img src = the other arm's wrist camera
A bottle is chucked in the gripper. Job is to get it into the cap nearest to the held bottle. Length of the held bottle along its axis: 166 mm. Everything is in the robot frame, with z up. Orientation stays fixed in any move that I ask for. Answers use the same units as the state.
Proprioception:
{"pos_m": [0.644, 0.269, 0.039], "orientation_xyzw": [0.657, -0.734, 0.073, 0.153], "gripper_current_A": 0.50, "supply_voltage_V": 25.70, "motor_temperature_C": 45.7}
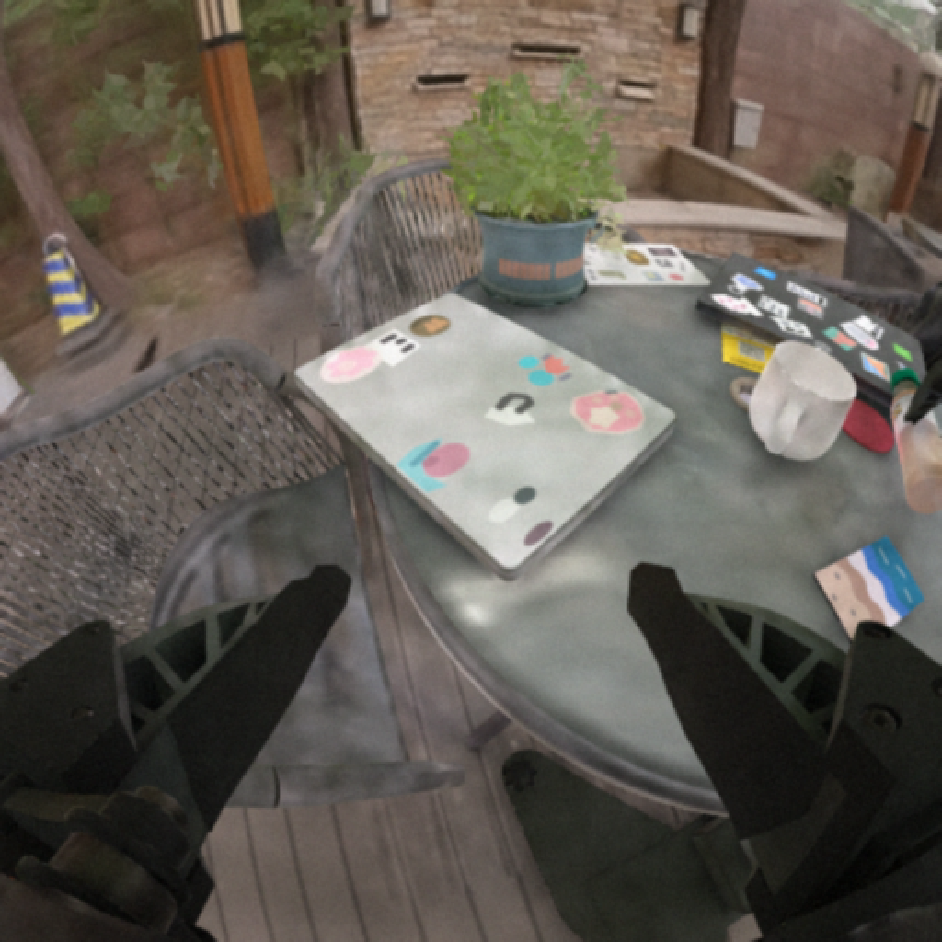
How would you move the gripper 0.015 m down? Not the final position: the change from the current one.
[0.000, 0.000, -0.015]
